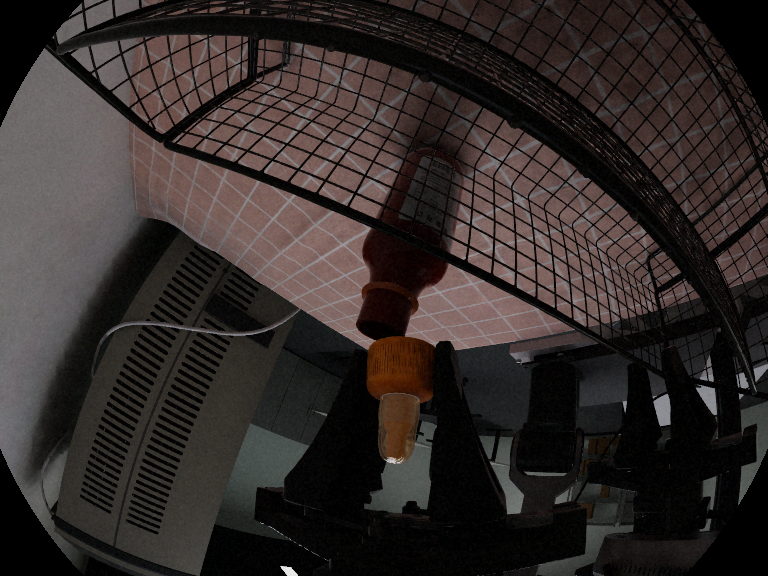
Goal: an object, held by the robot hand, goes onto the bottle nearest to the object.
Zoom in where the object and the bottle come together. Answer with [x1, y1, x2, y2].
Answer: [310, 270, 540, 500]
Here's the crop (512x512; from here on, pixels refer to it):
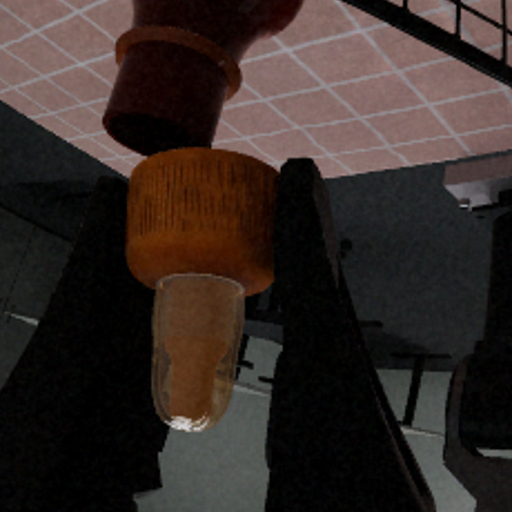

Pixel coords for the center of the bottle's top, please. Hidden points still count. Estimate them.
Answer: (154, 139)

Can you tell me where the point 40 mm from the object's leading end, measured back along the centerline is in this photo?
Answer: (190, 379)

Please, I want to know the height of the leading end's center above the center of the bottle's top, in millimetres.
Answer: 8.3 mm

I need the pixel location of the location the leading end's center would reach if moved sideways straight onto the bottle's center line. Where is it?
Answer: (143, 173)

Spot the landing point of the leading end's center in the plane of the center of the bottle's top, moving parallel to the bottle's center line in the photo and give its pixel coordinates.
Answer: (218, 150)

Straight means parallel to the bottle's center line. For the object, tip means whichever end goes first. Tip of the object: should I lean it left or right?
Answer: Right.

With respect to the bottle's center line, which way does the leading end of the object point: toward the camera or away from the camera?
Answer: Away

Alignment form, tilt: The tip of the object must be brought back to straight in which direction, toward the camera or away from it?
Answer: The tip must be brought back 7.6° toward the camera.

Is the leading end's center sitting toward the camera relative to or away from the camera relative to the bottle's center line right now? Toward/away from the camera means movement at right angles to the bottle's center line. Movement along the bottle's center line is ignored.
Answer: Toward

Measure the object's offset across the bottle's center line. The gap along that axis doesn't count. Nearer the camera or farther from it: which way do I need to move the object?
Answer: Farther from it.

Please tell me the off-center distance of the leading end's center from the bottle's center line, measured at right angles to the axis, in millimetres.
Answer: 14.2 mm
